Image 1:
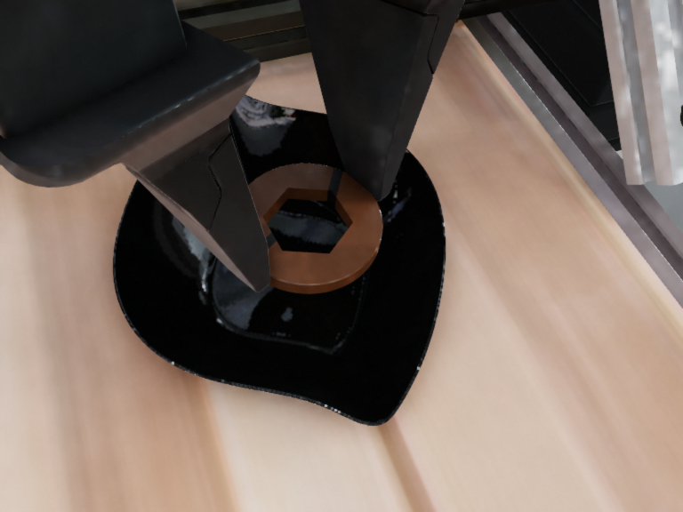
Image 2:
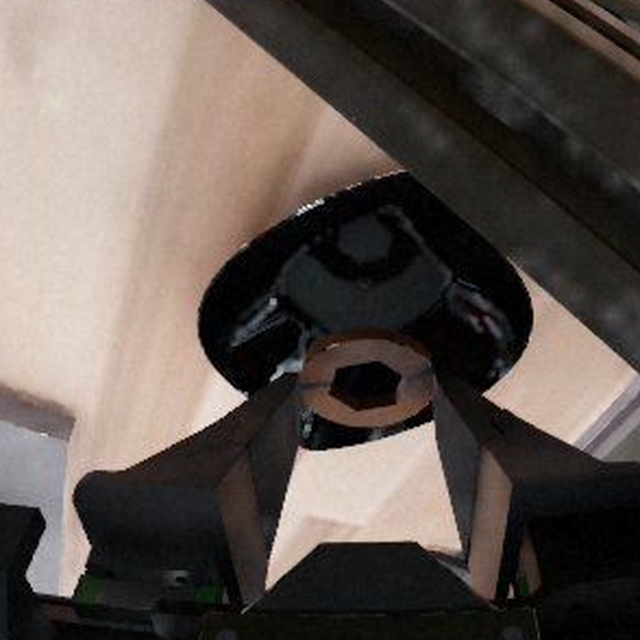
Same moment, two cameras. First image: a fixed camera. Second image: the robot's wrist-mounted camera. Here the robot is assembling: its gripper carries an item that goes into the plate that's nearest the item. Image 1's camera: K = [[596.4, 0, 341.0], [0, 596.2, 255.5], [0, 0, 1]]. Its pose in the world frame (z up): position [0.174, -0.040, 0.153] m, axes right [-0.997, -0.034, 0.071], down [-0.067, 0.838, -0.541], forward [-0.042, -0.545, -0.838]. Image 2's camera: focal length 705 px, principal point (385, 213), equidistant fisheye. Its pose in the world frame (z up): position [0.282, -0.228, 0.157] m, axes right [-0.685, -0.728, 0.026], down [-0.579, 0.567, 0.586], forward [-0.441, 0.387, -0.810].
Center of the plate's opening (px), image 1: (285, 228)
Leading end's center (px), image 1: (307, 230)
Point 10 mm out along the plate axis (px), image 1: (285, 205)
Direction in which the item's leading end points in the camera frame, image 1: [-0.08, 0.54, 0.84]
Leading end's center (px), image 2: (367, 373)
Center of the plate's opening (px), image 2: (364, 336)
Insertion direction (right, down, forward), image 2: [-0.03, -0.59, 0.81]
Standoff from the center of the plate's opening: 7 mm
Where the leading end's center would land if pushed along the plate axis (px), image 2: (367, 356)
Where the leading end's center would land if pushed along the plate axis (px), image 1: (306, 245)
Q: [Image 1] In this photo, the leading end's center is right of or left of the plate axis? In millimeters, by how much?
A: Right, 6 mm
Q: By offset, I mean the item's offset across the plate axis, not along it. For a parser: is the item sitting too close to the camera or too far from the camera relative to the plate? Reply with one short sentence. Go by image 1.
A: It is too close to the camera.
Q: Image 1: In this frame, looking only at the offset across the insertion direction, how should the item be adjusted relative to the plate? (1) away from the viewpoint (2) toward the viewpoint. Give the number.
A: 1
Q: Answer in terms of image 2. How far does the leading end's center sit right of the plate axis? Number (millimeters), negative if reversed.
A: 1
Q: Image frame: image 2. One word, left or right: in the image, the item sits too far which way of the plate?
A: right
